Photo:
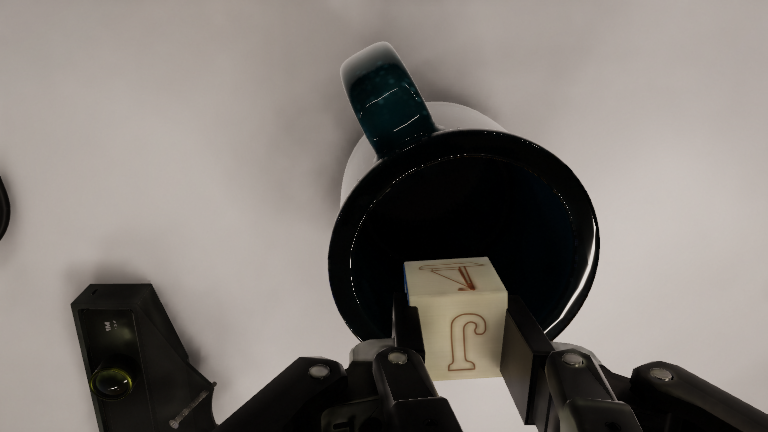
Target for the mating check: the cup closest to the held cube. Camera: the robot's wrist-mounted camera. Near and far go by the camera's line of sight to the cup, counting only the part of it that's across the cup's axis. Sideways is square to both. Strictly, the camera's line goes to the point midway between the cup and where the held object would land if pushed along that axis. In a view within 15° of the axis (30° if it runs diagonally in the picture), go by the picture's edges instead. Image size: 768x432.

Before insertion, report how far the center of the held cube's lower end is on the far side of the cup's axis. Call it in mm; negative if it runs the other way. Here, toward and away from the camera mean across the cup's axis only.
1.6

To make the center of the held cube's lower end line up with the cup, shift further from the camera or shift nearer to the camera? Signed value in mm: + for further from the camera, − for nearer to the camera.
-1.6

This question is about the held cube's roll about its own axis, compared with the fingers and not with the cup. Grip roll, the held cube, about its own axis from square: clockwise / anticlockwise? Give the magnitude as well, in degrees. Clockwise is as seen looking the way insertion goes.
5 deg anticlockwise

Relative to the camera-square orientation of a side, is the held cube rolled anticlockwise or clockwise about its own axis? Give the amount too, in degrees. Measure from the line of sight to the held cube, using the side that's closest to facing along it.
14 deg clockwise

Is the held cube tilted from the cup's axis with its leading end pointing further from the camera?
yes

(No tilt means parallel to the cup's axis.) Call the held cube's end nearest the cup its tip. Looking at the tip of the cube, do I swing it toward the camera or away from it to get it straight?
Toward
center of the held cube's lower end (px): (446, 296)
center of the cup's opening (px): (465, 266)
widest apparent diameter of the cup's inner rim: 228 px
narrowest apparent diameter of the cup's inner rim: 199 px
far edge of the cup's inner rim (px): (498, 353)
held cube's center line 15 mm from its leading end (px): (452, 316)
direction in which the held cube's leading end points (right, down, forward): [-0.01, -0.28, 0.96]

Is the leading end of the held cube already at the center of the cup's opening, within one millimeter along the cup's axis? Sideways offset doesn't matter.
no
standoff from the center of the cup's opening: 12.6 mm
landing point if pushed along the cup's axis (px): (441, 280)
